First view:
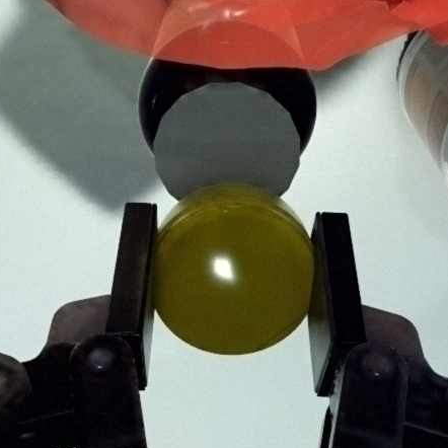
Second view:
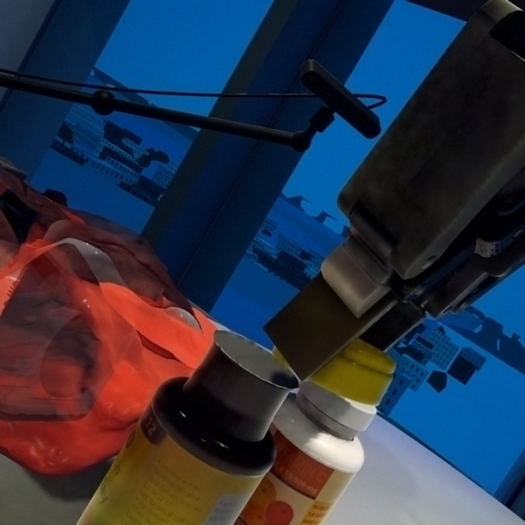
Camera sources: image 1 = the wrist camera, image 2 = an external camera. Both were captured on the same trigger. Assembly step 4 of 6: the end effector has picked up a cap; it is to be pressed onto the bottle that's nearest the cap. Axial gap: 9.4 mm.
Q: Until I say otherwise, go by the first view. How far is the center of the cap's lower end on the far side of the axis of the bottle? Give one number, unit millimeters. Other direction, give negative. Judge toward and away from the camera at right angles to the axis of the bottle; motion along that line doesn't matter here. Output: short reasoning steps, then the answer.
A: The first view: leading end at [231, 258], bottle at [226, 154]
The second view: leading end at [324, 376], bottle at [256, 358]
Let g be the gap along the axis, d the offset away from the first view's camera, and s the offset to the right in the first view
s ≈ 1.0 mm
In the first view it looks 25.7 mm out along the axis: 0.41 g + 0.91 d - 0.01 s = 25.7
In the second view it looks 7.2 mm out along the axis: 0.97 g - 0.09 d + 0.24 s = 7.2
Solving: g = 9.4 mm, d = 24.0 mm
Answer: 24.0
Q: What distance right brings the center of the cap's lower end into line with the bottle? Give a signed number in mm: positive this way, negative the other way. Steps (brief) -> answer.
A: Leading end at [231, 258], bottle at [226, 154]
Gap along the axis ≈ 9.4 mm
Pushed straight on, it lands at [231, 239]
Its miss has a component of 4.0 px right
Scale that way ≈ 3.96 px/mm
Offset = 4.0 / 3.96 = 1.0 mm
Answer: -1.0
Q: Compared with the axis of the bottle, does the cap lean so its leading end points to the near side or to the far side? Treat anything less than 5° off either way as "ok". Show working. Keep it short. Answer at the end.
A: Leading end at [231, 258]
10 mm back along its center line: [232, 276]
If it were straight, that would be at [231, 281]
The difference has a component of 4.8 px to the near side
At about 3.47 px/mm, that's 4.8 / 3.47 = 1.4 mm
Its back end leans asin(1.4 / 10) = 8° that way, so its leading end points to the far side
Answer: far side
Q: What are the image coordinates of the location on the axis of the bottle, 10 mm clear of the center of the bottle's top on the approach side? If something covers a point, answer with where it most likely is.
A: [226, 172]
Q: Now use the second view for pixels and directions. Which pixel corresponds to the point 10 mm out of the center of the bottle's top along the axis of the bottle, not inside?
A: [270, 334]
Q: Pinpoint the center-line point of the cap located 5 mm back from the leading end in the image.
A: [331, 363]
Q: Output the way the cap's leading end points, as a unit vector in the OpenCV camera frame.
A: [-0.42, 0.91, 0.03]
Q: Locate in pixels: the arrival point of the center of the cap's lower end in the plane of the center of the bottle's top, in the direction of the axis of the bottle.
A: [310, 399]
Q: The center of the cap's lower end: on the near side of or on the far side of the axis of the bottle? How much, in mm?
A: near side, 5.8 mm
